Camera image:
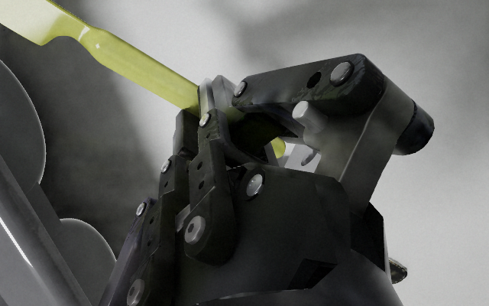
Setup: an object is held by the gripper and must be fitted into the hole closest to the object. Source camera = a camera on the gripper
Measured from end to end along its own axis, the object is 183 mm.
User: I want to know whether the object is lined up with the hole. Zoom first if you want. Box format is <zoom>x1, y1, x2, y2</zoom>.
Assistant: <zoom>240, 100, 340, 200</zoom>
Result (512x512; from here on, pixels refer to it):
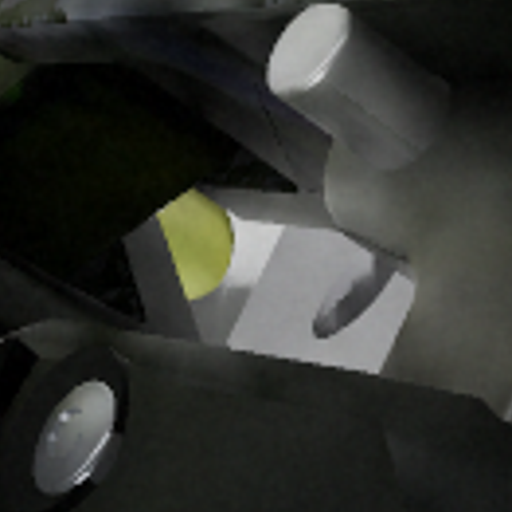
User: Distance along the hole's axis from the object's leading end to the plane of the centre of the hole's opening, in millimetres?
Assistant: 14.4 mm
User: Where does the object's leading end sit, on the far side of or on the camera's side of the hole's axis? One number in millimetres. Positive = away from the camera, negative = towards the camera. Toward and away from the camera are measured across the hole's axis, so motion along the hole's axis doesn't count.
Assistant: 3.7
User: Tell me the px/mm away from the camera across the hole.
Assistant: 5.3
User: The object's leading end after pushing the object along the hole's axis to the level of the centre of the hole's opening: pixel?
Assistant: [313, 324]
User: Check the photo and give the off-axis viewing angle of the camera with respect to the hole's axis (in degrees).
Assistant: 57°
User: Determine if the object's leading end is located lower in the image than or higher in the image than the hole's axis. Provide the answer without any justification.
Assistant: Lower
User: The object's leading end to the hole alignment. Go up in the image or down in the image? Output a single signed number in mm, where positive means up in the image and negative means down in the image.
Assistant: 6.4
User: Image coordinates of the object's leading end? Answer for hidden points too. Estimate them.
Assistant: [210, 266]
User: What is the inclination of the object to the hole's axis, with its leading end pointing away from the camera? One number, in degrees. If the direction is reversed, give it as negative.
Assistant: 4
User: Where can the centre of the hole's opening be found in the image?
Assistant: [360, 281]
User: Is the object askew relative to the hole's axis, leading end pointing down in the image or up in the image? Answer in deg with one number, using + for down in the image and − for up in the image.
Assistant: 1
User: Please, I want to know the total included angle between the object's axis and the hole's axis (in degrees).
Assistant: 5°
